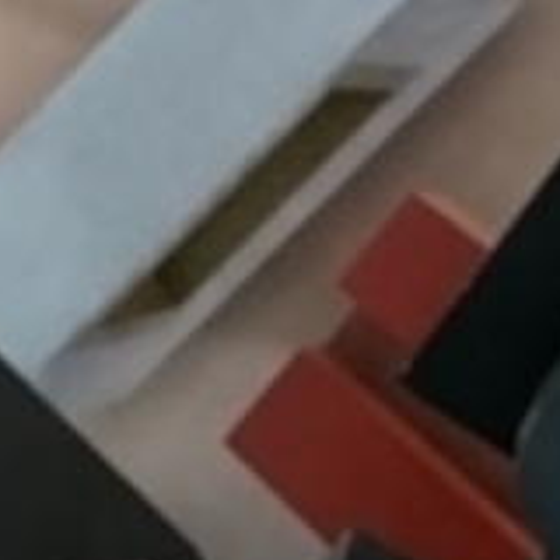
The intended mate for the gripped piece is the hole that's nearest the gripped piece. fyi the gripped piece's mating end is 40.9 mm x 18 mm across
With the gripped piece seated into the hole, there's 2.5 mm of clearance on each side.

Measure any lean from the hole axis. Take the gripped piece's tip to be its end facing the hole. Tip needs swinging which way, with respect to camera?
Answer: Toward the camera.
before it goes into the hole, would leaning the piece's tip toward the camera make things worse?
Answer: no
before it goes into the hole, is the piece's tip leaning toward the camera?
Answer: no
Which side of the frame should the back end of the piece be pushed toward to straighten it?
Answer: Left
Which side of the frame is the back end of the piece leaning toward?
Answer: Right
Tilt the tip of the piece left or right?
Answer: Right
